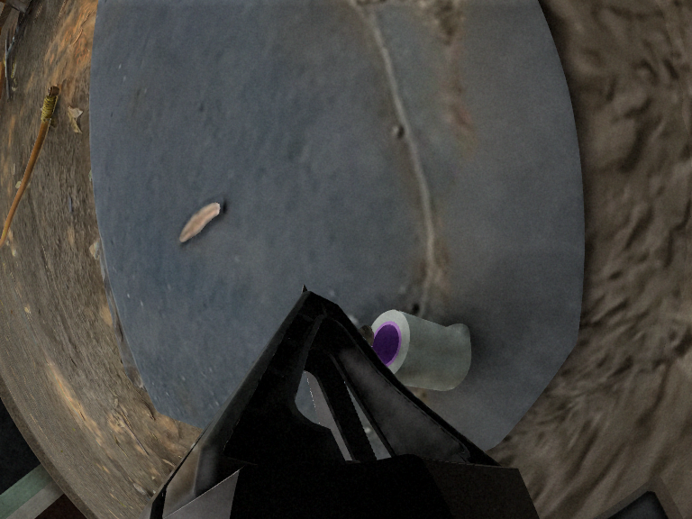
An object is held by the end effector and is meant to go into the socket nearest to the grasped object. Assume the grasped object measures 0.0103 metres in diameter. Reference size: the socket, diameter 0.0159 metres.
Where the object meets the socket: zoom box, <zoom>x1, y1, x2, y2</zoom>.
<zoom>340, 310, 440, 410</zoom>
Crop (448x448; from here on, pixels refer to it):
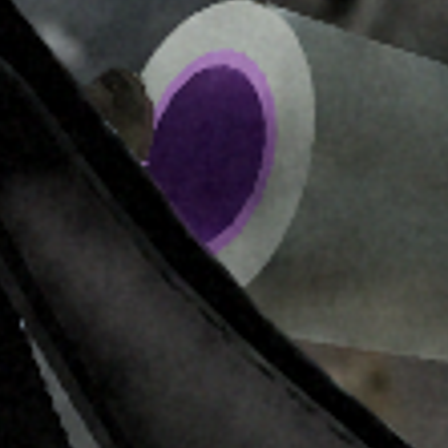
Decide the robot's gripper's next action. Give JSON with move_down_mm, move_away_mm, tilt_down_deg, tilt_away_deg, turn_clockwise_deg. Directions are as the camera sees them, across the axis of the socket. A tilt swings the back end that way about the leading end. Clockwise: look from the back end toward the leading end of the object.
{"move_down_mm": -0.1, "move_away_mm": 3.4, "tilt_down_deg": -1, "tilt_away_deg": 0, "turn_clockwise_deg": 0}
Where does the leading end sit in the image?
(126, 136)
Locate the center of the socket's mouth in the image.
(202, 155)
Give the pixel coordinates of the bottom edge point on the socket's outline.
(176, 245)
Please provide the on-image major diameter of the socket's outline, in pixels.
186
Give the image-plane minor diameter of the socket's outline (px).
112
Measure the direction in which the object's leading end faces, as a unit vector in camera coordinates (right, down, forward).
[0.84, 0.34, 0.43]
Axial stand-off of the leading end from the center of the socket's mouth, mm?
10 mm
